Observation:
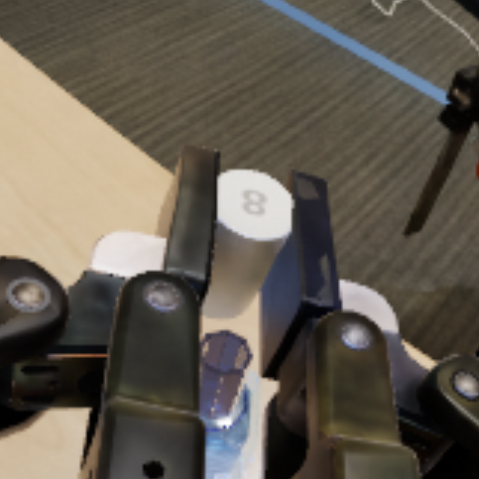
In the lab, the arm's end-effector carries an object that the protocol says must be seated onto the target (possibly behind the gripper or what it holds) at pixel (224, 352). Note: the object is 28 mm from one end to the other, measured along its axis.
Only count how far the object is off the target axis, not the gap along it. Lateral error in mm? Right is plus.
-6 mm
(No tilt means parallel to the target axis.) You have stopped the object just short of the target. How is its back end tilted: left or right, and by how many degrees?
Right, 9°
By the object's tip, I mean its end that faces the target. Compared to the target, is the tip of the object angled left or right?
Left.
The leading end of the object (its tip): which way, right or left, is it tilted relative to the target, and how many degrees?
Left, 9°
